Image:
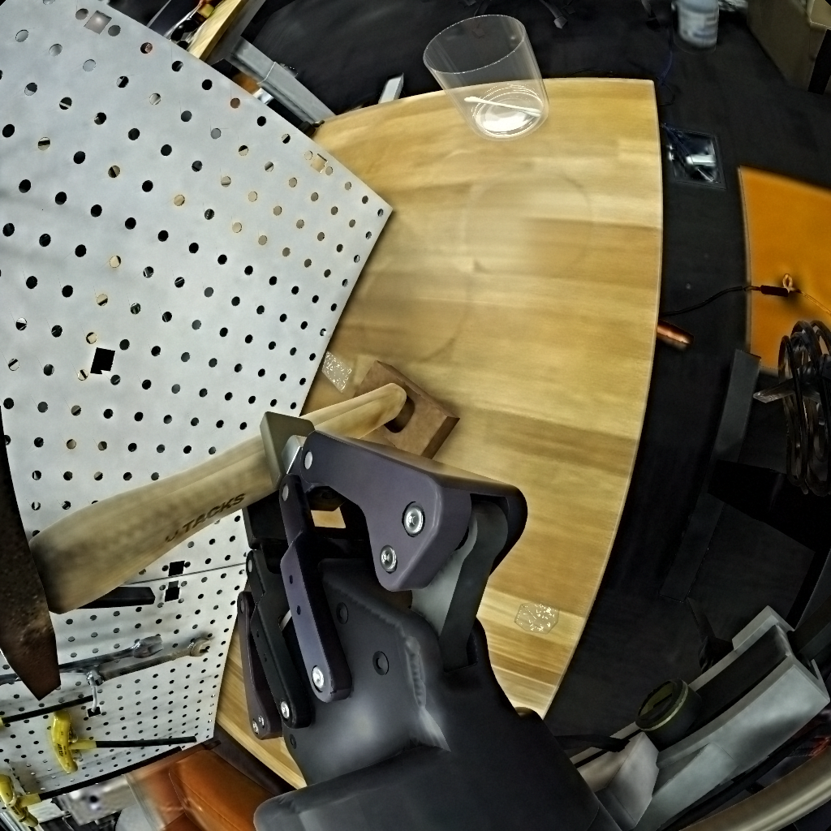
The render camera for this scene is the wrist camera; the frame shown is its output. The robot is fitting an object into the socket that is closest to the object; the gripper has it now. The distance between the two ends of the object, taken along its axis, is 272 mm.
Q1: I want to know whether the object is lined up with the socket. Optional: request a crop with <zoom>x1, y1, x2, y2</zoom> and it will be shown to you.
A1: <zoom>250, 270, 450, 470</zoom>
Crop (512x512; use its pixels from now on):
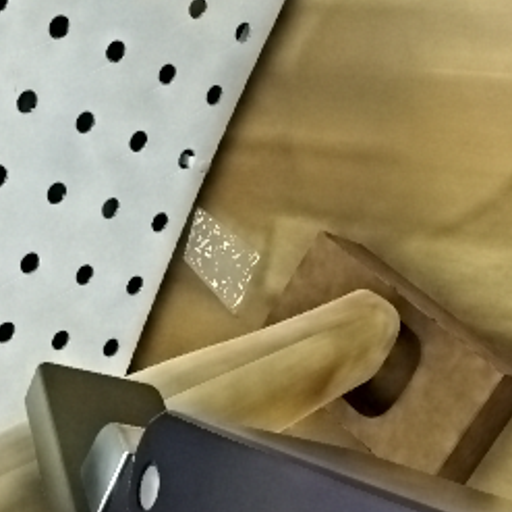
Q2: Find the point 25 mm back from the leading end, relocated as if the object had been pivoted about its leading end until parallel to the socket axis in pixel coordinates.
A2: (313, 326)
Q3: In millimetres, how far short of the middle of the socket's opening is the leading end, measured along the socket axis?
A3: 12.2 mm
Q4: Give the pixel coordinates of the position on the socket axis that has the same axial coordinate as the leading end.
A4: (357, 363)
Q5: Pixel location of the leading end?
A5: (361, 336)
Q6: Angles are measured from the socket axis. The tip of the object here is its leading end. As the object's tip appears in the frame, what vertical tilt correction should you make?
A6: Tip tilted down
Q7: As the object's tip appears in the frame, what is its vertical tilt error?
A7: Tip tilted up
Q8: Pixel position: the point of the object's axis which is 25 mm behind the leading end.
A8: (329, 351)
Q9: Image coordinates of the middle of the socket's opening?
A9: (378, 366)
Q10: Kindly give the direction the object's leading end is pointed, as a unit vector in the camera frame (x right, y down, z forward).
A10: [0.28, -0.19, 0.94]
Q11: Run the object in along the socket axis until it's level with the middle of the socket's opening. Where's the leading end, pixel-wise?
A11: (382, 340)
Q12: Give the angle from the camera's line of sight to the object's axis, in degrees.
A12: 22
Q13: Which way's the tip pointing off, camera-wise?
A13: Away from the camera.
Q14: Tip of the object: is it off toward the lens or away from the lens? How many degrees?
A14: Away from the lens, 13°
